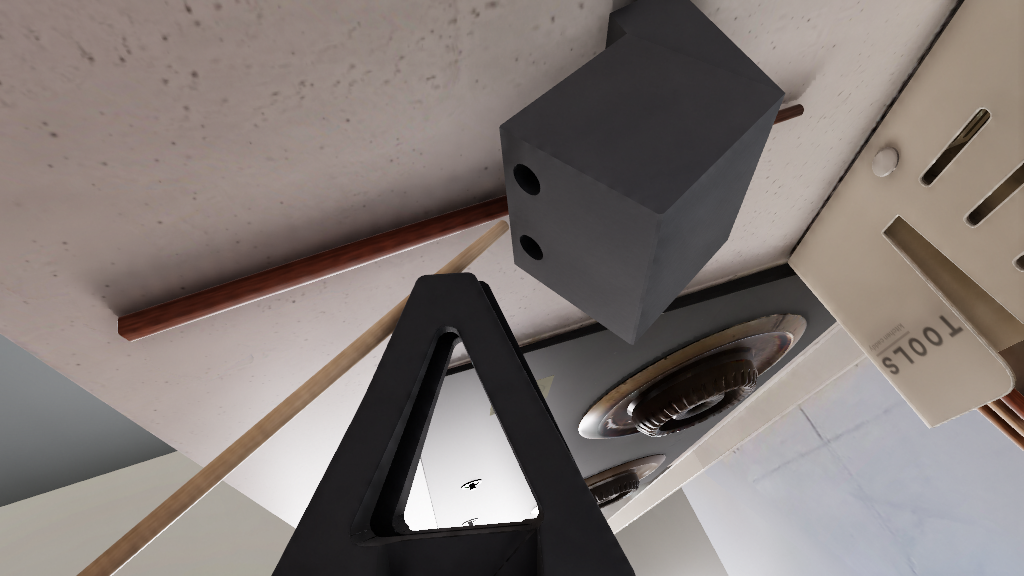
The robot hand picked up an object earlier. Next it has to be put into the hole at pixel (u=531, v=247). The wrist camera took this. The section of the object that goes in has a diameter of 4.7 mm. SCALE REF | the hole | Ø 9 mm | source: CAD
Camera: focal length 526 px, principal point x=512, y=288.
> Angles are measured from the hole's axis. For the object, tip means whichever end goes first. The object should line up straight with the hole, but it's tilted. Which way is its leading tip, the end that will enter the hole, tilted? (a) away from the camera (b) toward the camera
b

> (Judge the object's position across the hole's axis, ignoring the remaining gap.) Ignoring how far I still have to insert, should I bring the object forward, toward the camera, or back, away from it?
I should bring it back.

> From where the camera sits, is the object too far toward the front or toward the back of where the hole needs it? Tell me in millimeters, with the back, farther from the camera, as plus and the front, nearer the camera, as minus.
-6.8 mm

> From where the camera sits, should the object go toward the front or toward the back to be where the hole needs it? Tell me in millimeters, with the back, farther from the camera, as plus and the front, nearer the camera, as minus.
+6.8 mm

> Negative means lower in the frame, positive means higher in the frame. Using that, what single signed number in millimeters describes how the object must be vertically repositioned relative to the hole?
-9.6 mm

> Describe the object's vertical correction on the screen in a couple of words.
Move it down

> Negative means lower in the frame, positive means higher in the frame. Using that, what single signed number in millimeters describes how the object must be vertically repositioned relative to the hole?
-9.6 mm
